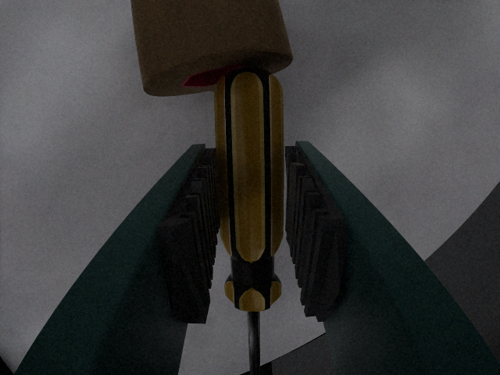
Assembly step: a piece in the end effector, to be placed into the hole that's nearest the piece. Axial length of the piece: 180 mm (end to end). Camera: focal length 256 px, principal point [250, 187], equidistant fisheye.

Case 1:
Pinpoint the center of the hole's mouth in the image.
[218, 76]
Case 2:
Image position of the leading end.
[247, 68]
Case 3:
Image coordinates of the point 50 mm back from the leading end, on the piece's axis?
[251, 226]
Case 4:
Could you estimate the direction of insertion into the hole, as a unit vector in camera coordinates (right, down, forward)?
[-0.20, -0.95, -0.23]
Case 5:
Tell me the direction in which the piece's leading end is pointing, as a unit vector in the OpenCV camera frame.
[-0.02, -0.97, -0.22]
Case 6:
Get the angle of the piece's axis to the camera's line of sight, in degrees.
76.1 degrees
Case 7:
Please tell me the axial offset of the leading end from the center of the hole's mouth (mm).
0.6 mm
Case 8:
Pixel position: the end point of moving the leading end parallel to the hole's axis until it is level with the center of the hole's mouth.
[247, 66]
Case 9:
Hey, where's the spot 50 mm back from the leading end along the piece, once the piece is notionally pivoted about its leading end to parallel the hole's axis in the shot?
[278, 222]
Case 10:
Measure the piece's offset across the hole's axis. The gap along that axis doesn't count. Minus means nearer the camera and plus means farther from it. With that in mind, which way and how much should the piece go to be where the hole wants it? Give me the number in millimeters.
+6.8 mm
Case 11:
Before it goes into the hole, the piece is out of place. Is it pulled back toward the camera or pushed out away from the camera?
Pulled back
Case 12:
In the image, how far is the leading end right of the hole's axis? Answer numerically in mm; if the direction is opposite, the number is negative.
+9.5
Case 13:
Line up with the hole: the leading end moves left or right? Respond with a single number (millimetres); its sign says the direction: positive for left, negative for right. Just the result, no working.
+9.5
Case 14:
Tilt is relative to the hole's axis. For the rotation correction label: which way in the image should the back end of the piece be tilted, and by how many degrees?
Right, 10.3°
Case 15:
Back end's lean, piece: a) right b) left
b
